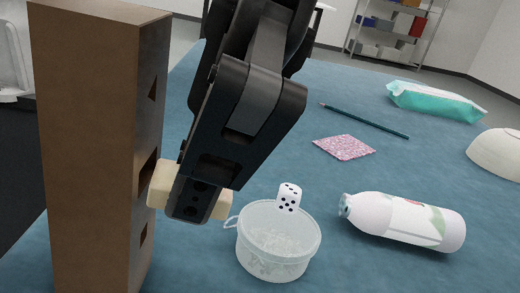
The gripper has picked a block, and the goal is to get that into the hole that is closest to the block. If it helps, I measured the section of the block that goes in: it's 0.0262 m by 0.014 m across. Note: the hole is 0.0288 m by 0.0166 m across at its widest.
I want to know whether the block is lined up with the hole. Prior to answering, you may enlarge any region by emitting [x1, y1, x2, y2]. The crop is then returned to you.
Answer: [90, 100, 250, 260]
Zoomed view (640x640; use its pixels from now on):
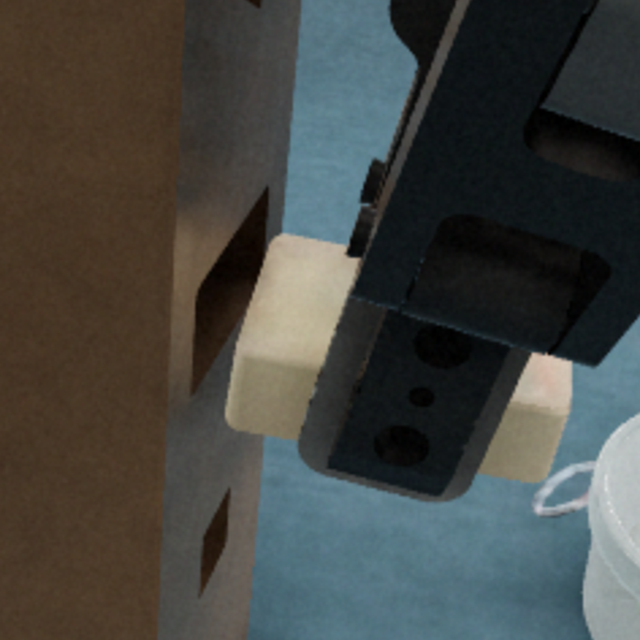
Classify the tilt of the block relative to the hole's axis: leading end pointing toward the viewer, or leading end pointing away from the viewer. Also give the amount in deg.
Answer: Toward, 6 deg
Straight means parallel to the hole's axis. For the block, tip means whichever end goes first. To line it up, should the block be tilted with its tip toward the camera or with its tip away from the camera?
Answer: Tilt it 6° with its tip away from the camera.
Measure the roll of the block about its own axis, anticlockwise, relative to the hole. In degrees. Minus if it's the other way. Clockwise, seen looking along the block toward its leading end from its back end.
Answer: +4
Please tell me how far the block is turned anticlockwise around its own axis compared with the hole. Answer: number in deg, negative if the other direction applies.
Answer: +4
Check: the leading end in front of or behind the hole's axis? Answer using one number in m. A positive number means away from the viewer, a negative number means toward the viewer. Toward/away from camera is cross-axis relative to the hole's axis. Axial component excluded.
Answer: +0.0020
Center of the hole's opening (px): (232, 285)
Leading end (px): (245, 323)
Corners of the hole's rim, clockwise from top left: (270, 181), (262, 282), (190, 400), (196, 289)
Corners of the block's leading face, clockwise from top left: (272, 228), (261, 306), (216, 425), (227, 342)
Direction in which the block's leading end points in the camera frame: [-0.96, -0.21, -0.17]
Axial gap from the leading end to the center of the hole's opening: 0.0024 m
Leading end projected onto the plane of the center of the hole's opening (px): (227, 319)
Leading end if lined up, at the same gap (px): (250, 289)
